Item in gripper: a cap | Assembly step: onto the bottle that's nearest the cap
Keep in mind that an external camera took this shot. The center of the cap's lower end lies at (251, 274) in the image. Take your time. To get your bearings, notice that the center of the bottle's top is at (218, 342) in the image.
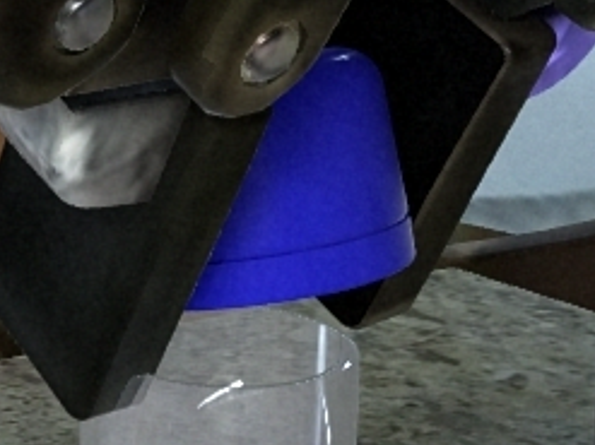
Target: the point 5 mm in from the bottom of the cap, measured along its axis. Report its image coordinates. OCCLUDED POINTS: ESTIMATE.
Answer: (243, 222)

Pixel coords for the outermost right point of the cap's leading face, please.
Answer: (415, 254)

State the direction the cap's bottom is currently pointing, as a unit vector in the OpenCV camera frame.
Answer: [0.16, 0.99, 0.02]

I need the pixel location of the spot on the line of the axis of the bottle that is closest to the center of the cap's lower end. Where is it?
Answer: (219, 286)

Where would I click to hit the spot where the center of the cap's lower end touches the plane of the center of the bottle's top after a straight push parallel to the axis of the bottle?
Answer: (249, 329)

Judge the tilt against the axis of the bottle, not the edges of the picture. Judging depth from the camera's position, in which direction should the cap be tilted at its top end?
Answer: Toward the camera's position

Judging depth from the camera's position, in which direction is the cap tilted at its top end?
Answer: Away from the camera's position

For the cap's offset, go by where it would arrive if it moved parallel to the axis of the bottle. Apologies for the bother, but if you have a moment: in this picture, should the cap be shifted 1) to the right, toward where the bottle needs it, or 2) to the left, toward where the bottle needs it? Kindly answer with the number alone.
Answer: 2

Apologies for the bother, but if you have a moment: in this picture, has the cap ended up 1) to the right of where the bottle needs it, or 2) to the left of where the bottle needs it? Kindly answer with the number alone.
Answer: 1

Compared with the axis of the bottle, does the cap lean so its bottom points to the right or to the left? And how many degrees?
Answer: right, 10°

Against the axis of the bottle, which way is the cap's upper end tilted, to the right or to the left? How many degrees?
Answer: left, 10°

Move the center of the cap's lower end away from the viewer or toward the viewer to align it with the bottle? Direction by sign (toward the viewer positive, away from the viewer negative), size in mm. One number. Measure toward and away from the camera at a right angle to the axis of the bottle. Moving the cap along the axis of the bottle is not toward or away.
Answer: 4.2

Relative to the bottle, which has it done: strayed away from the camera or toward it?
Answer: away
